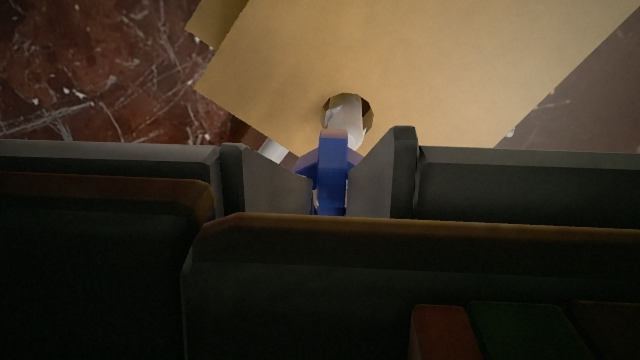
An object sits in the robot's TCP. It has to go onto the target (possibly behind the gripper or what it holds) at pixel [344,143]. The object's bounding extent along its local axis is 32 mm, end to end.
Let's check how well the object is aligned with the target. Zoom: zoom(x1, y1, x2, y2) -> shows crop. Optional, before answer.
zoom(230, 100, 420, 290)
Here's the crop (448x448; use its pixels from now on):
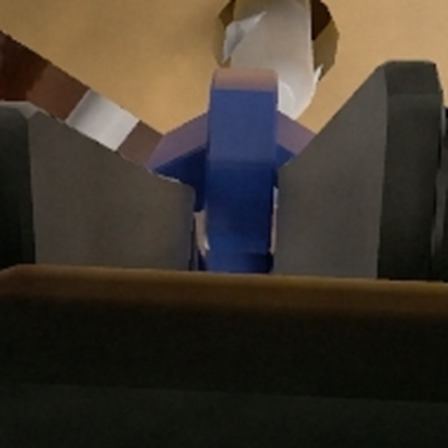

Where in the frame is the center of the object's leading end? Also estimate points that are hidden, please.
[242, 210]

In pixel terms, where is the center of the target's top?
[270, 101]

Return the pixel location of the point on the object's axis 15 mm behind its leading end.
[238, 267]

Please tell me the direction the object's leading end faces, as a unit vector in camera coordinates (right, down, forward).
[0.05, -0.31, 0.95]

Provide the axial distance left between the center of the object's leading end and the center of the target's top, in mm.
15.4 mm

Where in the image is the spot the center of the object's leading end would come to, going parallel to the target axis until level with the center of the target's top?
[246, 134]

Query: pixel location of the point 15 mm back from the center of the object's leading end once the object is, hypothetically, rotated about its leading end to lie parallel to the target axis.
[238, 302]

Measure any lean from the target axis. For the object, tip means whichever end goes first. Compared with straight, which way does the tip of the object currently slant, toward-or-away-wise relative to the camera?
Away from the camera

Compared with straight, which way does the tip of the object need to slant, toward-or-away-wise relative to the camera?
Toward the camera

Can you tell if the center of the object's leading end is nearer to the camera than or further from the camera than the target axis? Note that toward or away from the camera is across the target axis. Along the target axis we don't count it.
further

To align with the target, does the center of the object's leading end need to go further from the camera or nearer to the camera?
nearer
